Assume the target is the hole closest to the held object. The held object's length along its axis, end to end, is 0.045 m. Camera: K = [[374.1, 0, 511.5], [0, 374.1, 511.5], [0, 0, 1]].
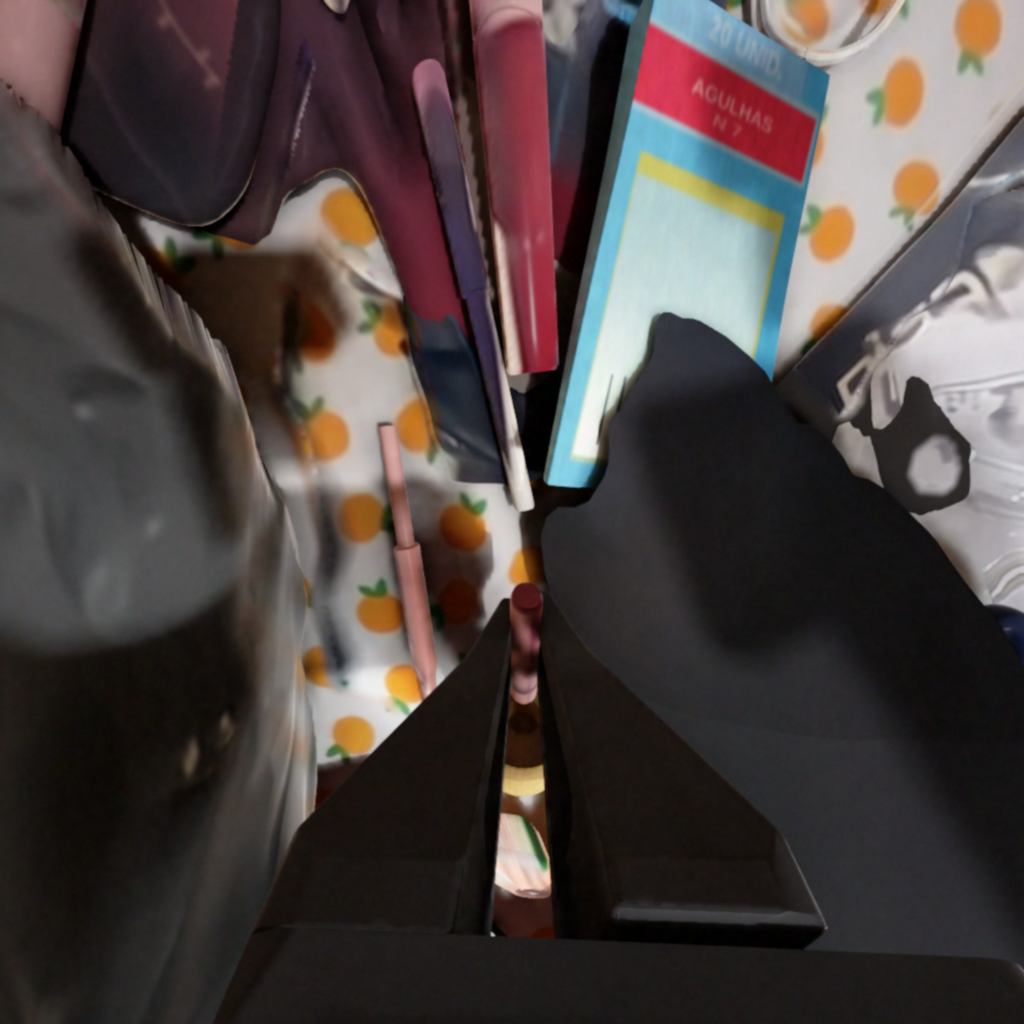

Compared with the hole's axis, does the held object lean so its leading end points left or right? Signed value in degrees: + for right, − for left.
0.5

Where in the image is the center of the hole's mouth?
(523, 714)

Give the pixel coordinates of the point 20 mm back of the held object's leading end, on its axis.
(525, 653)

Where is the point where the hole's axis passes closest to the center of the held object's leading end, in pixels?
(524, 704)

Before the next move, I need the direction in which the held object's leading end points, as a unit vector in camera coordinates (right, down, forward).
[0.00, 0.79, 0.61]

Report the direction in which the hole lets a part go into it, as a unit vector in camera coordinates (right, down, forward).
[-0.02, 0.81, 0.59]

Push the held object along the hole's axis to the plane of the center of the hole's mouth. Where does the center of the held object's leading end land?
(522, 699)

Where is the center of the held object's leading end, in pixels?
(523, 689)

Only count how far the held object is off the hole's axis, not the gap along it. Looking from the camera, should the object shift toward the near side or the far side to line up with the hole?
Near side

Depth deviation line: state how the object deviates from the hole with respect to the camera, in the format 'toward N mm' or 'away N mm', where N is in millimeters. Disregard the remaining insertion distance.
away 5 mm

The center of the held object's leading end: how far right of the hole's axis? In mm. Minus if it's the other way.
0

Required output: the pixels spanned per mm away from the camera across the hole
3.3

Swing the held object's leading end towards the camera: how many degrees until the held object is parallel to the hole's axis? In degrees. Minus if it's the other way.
1.5

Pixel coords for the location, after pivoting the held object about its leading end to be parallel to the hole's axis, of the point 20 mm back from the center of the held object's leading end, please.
(525, 652)
